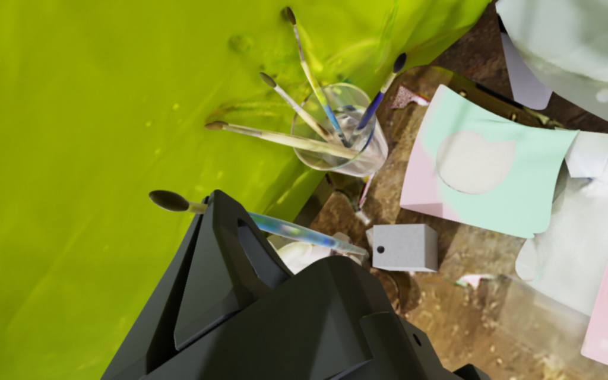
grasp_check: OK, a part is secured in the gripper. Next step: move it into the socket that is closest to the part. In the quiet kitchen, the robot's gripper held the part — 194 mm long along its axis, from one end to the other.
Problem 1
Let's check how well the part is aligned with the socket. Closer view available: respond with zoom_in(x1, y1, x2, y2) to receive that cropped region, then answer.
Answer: zoom_in(340, 220, 440, 320)
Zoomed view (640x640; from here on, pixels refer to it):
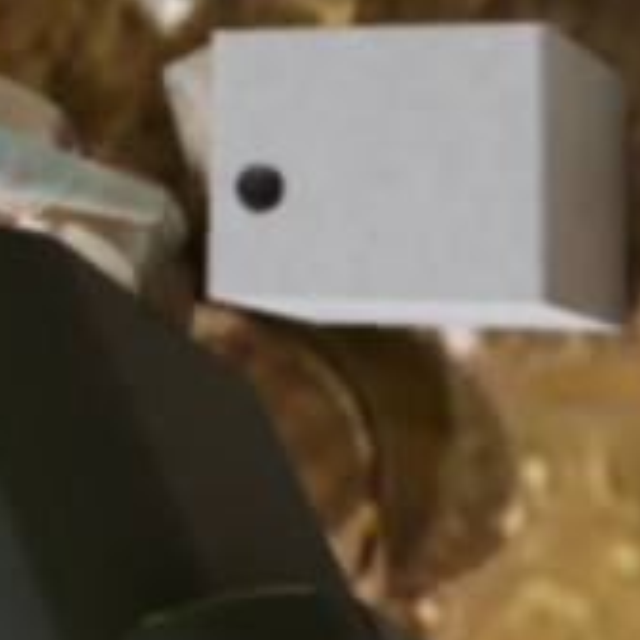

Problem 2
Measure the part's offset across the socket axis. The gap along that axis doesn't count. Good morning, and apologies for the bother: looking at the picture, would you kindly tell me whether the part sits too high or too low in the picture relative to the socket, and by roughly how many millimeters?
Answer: Too low, by 5.6 mm

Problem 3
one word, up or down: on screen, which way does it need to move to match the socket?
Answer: up

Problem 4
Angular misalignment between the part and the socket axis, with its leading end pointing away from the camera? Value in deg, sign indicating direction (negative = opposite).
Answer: 1

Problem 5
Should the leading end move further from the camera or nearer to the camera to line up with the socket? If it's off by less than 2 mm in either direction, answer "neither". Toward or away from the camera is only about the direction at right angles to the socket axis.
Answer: Further

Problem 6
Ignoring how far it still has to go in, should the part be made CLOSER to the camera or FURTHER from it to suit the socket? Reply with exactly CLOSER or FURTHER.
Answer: FURTHER

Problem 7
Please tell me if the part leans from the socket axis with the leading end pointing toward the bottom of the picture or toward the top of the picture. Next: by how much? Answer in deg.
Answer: 0°

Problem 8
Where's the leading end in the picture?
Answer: (152, 205)

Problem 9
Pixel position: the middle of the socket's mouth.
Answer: (259, 187)

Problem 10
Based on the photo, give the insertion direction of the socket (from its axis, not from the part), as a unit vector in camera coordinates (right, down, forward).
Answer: [0.46, 0.22, 0.86]

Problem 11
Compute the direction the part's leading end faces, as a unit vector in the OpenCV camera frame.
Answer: [0.44, 0.21, 0.87]

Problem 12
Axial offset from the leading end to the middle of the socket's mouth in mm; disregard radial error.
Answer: 53.7 mm

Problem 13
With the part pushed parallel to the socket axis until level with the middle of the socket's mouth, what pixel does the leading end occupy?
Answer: (305, 251)

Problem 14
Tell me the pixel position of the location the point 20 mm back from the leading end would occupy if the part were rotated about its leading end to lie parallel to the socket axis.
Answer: (82, 184)

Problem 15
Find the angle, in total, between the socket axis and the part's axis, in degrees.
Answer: 1
